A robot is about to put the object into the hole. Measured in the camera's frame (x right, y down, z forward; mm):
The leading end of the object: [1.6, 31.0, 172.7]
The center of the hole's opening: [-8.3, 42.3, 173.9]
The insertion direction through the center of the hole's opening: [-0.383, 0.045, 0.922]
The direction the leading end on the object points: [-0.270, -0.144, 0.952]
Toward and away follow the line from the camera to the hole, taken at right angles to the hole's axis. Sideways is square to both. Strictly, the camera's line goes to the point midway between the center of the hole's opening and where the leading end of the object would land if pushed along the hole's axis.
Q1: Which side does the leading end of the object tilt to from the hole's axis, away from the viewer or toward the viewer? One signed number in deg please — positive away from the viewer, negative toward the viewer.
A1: 2
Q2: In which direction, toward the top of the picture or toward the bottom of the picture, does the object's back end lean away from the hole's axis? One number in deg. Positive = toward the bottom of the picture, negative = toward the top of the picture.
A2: 13
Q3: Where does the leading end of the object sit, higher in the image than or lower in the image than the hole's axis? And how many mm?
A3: higher, 13.7 mm
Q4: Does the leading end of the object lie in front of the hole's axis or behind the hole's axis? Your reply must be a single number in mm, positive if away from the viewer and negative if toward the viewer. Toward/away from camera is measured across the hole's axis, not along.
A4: 3.2
